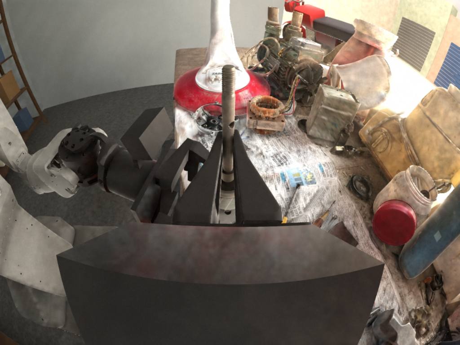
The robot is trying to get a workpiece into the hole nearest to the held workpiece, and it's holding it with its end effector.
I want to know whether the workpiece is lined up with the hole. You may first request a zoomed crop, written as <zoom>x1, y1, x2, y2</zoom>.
<zoom>190, 160, 290, 260</zoom>
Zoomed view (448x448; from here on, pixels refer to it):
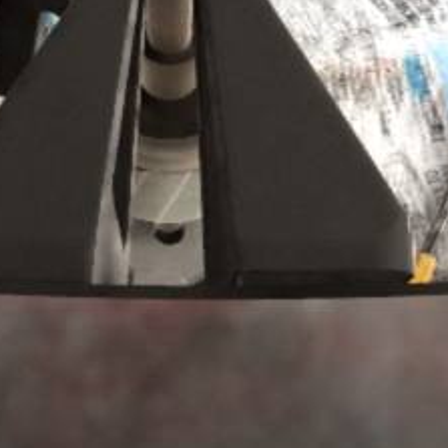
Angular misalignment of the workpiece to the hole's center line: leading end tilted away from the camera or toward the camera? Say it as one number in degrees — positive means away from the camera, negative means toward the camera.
1
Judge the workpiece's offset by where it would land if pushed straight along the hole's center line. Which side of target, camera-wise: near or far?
Far.
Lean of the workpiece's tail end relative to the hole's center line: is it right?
no
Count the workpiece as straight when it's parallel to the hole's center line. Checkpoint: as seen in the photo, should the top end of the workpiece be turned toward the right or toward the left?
right
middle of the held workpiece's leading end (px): (168, 219)
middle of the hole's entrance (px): (169, 231)
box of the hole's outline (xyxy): [154, 217, 184, 244]
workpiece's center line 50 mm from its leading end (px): (168, 116)
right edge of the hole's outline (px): (184, 232)
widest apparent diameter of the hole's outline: 30 px
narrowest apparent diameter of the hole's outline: 26 px
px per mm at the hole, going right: 3.7
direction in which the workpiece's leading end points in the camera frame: [-0.01, 0.60, 0.80]
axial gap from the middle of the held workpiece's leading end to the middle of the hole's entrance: 3 mm
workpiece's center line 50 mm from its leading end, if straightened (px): (175, 112)
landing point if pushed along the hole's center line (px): (168, 224)
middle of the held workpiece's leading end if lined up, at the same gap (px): (169, 225)
